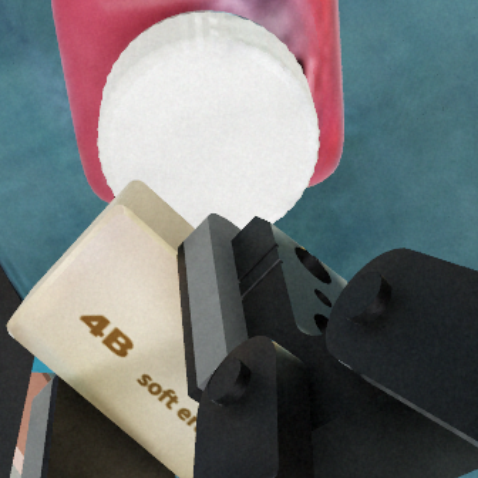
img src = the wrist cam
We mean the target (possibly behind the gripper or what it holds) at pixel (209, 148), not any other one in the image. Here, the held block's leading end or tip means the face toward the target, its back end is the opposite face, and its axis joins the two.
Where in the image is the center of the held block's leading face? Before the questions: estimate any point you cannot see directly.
(186, 330)
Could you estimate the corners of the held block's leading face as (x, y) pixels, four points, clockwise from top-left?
(136, 175), (348, 367), (230, 470), (23, 294)
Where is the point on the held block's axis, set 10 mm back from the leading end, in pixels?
(176, 360)
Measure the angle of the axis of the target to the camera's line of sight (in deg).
22.6°
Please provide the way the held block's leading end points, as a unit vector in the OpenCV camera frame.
[0.10, -0.37, 0.92]
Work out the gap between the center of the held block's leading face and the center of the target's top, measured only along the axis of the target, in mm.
36.8 mm
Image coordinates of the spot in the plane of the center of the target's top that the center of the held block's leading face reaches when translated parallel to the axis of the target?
(183, 223)
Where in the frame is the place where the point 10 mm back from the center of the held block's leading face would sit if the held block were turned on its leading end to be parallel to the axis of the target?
(186, 368)
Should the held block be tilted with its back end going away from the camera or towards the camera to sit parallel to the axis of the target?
Away
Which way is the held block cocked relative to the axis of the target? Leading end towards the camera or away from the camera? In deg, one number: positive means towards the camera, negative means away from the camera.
-7.7
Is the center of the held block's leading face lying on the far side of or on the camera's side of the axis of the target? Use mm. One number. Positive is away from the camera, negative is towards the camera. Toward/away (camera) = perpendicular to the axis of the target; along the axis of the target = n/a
14.5
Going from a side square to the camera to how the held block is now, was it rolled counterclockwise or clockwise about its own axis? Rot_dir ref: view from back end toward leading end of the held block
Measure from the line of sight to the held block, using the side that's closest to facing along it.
Clockwise
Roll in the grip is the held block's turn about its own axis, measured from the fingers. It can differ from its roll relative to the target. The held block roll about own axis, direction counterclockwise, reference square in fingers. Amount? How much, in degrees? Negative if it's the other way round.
-0.9
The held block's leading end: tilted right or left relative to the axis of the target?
Right
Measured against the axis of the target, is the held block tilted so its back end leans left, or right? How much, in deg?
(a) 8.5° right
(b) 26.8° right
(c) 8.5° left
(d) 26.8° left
c
